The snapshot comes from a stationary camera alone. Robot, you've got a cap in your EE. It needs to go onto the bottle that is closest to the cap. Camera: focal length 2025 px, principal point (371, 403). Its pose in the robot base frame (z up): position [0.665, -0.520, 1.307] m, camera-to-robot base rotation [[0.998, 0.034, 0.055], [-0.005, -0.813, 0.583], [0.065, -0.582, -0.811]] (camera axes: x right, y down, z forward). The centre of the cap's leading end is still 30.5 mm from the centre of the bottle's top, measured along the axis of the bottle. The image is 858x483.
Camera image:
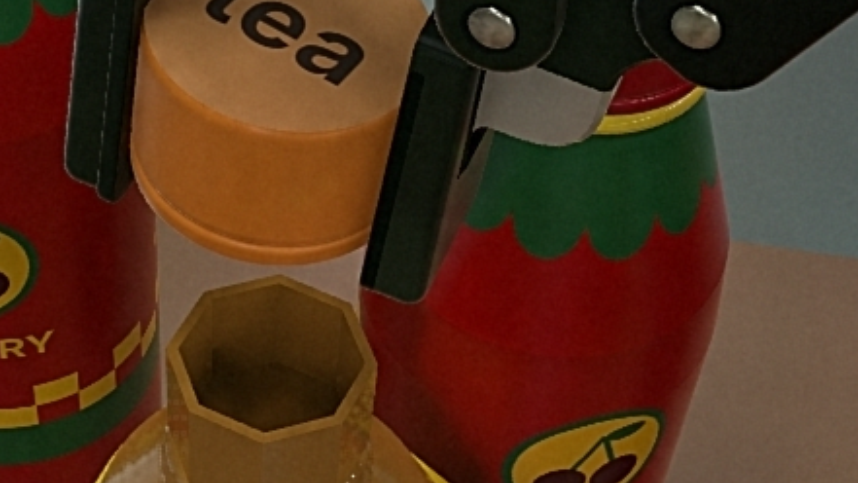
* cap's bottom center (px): (270, 164)
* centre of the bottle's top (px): (271, 355)
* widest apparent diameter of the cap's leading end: 281 px
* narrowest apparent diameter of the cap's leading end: 204 px
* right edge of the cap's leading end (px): (409, 177)
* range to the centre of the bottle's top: 24.8 cm
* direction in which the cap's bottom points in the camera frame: [-0.14, 0.59, 0.79]
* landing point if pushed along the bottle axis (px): (264, 332)
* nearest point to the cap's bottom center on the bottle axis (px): (278, 189)
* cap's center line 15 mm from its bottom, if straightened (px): (274, 67)

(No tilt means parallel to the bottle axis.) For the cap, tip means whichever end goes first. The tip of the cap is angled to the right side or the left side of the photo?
It is angled to the left side.

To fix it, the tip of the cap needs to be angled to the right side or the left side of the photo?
It needs to be angled to the right side.

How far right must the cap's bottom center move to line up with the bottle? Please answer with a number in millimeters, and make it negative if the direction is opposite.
1.0

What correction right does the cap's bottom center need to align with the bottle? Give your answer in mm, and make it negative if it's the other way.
1.0

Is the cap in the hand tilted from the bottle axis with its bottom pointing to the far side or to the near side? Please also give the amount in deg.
near side, 1 degree

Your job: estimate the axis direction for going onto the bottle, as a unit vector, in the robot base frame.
[0.00, 0.00, -1.00]

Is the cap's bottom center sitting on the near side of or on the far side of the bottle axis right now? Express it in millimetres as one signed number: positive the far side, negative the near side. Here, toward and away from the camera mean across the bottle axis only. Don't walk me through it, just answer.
3.6

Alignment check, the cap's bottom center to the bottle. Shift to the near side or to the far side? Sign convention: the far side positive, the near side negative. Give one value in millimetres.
-3.6

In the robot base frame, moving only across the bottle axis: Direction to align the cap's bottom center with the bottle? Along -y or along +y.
-y

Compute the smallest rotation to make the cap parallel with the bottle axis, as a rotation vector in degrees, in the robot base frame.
[1, -4, 0]

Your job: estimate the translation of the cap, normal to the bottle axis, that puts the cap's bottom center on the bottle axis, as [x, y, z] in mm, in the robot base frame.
[0.9, -3.6, 0.0]
